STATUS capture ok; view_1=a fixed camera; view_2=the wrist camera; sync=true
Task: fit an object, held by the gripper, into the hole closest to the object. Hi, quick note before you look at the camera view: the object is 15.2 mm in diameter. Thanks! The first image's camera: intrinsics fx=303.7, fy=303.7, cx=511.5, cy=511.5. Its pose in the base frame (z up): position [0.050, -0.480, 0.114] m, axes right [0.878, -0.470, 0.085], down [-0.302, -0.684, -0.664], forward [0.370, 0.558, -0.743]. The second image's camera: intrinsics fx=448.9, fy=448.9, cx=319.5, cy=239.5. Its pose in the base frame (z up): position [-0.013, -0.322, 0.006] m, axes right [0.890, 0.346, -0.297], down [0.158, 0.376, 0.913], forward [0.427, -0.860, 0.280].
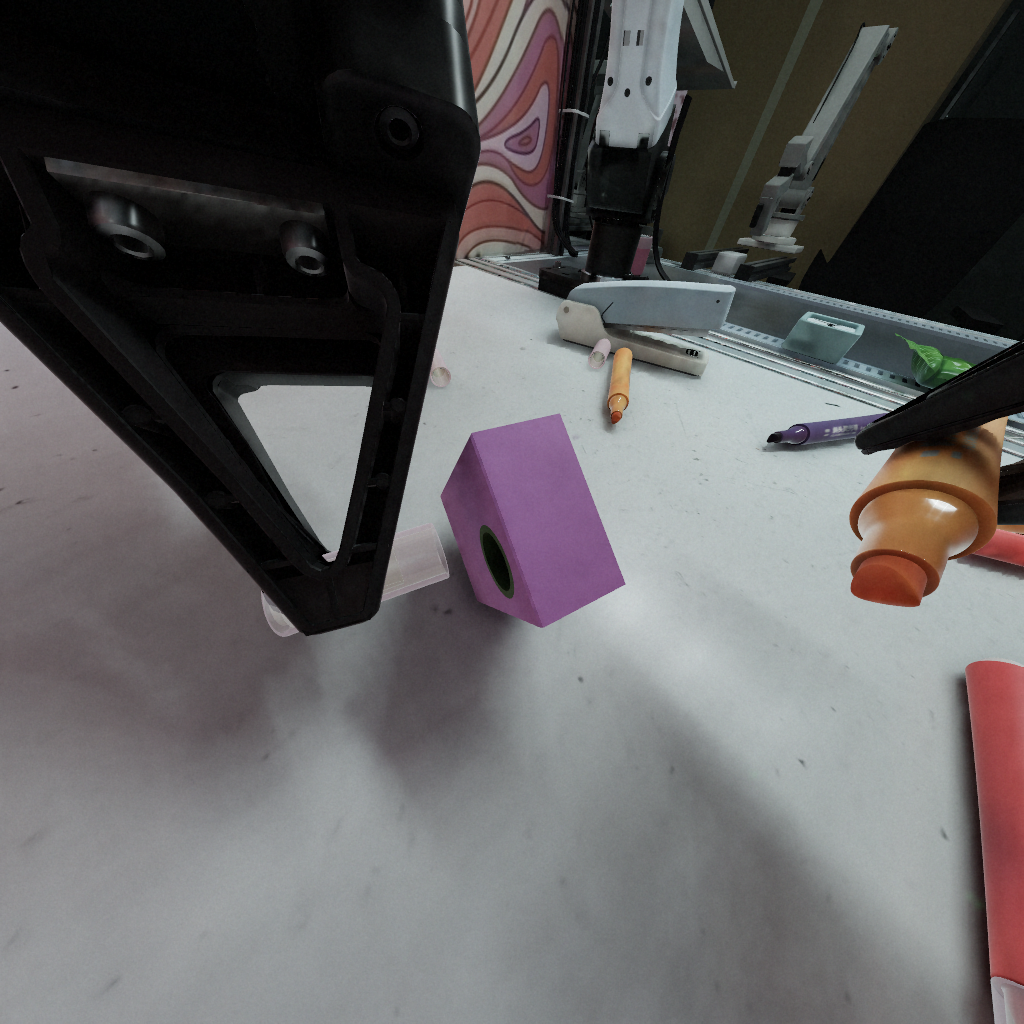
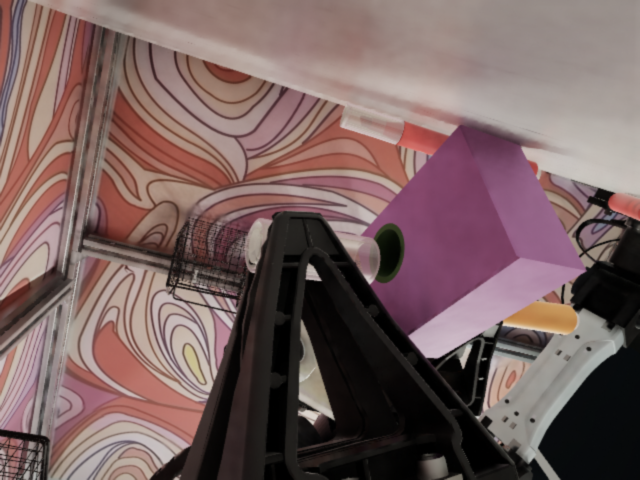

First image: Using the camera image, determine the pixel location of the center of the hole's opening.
(495, 561)
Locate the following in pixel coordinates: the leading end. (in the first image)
(439, 550)
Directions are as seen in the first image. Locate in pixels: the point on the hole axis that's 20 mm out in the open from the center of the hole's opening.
(420, 591)
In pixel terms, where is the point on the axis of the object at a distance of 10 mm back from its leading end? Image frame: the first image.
(400, 563)
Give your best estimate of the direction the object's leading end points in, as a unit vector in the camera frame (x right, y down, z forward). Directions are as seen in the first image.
[0.89, -0.28, 0.35]
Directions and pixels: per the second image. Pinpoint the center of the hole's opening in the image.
(385, 253)
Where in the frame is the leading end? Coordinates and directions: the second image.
(366, 261)
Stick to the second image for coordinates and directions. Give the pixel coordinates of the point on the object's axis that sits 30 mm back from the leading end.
(276, 248)
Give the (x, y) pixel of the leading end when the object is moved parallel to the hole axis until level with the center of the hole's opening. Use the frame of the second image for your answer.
(397, 267)
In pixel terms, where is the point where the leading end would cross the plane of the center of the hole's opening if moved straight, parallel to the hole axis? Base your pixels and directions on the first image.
(481, 534)
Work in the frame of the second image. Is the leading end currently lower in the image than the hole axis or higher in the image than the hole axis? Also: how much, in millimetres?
Lower, 3.9 mm
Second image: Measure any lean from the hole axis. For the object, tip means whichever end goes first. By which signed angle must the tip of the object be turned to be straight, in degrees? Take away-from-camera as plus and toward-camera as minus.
-2°
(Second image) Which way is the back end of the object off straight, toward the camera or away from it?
Toward the camera, by 2°.
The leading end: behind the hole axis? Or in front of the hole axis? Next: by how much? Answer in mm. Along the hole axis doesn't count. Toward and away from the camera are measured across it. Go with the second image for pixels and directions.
In front, 8.0 mm
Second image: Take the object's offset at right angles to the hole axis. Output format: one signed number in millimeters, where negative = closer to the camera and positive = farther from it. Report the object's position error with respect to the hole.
-8.0
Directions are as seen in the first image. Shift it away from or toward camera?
Toward
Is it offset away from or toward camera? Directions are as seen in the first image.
Away
